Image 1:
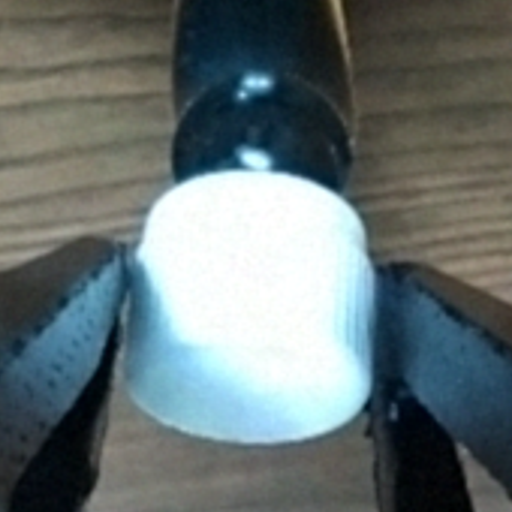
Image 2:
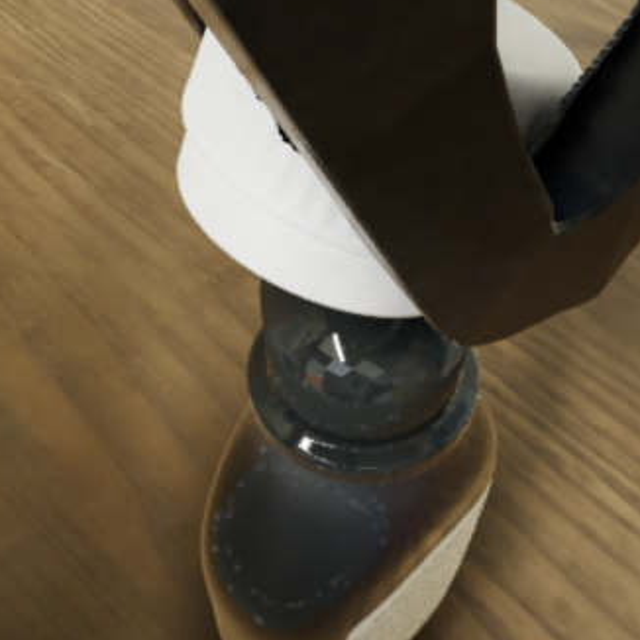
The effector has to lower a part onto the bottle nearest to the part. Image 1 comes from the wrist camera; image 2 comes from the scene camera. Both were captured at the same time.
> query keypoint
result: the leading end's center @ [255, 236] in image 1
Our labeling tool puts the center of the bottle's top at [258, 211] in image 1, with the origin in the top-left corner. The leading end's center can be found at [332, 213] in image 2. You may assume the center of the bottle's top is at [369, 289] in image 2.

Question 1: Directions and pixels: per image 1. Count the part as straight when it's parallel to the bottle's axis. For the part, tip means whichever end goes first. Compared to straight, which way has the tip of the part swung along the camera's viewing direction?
Toward the camera
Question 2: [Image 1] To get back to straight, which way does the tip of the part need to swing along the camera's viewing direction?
Away from the camera
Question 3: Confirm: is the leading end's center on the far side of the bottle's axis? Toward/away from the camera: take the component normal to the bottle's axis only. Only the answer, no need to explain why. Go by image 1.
No
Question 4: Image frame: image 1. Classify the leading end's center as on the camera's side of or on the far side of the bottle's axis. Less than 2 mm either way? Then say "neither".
Camera's side
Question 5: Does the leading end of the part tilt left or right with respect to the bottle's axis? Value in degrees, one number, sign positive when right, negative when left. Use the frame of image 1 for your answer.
0
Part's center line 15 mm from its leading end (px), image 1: [248, 343]
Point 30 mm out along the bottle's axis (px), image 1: [251, 348]
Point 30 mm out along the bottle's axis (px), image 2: [385, 44]
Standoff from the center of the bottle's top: 14 mm
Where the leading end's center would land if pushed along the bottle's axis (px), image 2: [332, 308]
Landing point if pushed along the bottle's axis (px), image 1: [258, 181]
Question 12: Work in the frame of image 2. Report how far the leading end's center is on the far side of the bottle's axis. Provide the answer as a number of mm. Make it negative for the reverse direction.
-3
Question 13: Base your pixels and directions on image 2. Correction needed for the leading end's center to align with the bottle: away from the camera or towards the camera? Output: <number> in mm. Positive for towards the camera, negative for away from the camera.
-3
